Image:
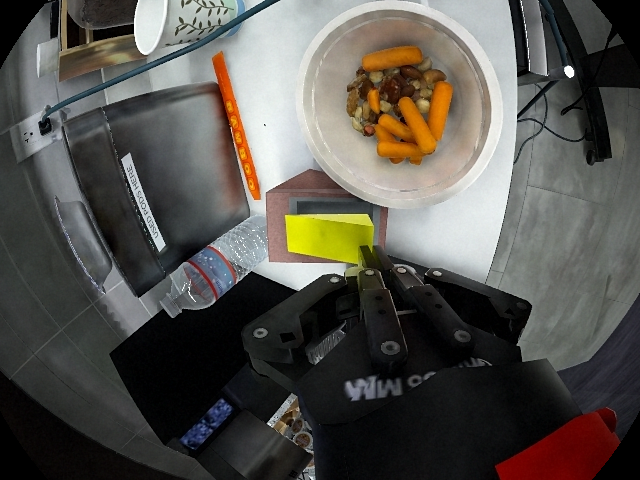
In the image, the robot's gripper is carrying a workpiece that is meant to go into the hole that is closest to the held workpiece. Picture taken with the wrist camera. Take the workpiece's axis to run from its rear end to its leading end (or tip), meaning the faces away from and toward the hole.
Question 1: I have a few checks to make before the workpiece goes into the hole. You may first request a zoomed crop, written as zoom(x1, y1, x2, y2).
zoom(240, 150, 420, 330)
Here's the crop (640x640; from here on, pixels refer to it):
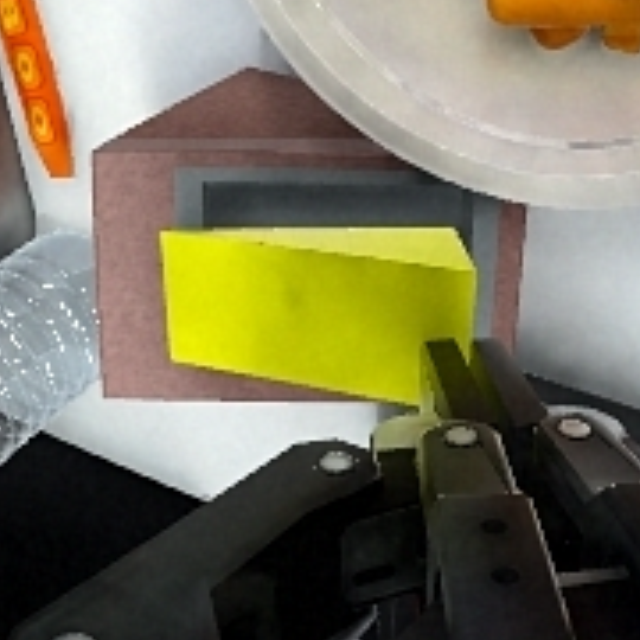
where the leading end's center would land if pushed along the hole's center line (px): (304, 258)
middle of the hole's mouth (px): (338, 255)

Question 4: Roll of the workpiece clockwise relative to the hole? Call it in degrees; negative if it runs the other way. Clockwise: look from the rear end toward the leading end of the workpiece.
-1
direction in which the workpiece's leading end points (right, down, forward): [0.00, -0.40, 0.92]
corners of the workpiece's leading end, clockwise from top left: (161, 230), (454, 226), (446, 356), (169, 359)
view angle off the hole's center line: 15°
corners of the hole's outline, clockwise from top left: (202, 182), (475, 187), (465, 326), (203, 323)

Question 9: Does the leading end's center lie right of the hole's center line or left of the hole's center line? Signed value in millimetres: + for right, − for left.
-8

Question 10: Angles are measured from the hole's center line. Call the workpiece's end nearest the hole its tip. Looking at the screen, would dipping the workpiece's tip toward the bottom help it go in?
Yes

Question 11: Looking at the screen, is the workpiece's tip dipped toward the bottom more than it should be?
No
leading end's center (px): (308, 294)
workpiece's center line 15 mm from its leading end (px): (310, 323)
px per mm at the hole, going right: 4.0
